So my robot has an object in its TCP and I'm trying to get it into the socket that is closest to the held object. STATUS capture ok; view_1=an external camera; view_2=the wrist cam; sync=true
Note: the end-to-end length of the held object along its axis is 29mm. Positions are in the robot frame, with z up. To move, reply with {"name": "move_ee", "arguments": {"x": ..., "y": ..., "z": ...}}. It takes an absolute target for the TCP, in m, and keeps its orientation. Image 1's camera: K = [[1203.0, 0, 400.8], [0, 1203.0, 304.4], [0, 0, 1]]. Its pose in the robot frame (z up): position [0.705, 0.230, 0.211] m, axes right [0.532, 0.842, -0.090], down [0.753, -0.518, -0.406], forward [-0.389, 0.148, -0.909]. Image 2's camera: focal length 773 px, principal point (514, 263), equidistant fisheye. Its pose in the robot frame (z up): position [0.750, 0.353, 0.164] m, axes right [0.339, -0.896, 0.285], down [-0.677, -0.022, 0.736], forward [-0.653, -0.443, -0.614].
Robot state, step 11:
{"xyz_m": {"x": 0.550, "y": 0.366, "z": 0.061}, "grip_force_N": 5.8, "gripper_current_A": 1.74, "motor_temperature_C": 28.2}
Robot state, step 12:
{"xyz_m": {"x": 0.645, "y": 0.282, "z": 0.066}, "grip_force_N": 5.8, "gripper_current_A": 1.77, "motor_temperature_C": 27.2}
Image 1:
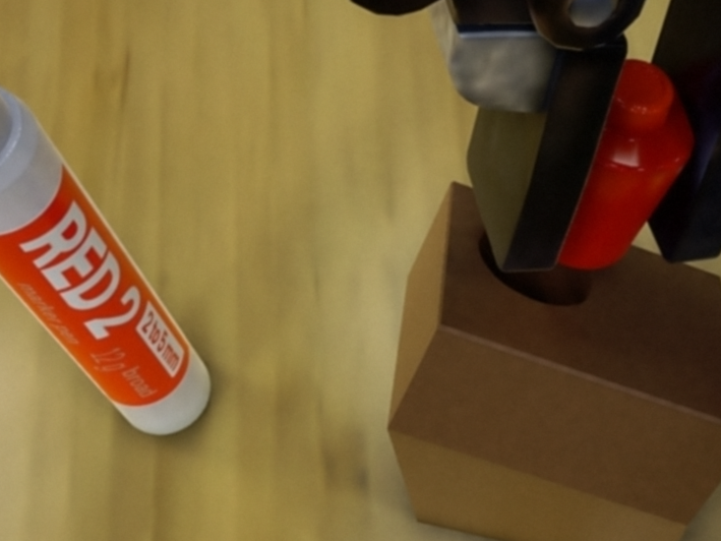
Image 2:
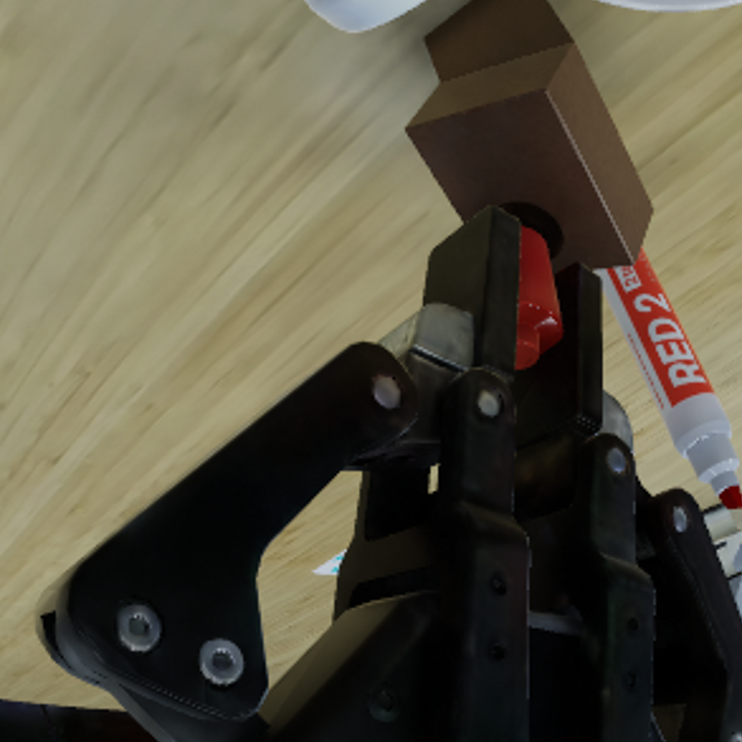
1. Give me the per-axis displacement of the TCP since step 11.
{"x": 0.095, "y": -0.084, "z": 0.005}

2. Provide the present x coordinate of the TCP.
0.645

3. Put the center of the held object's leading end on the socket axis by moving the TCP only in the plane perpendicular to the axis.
{"name": "move_ee", "arguments": {"x": 0.643, "y": 0.281, "z": 0.066}}
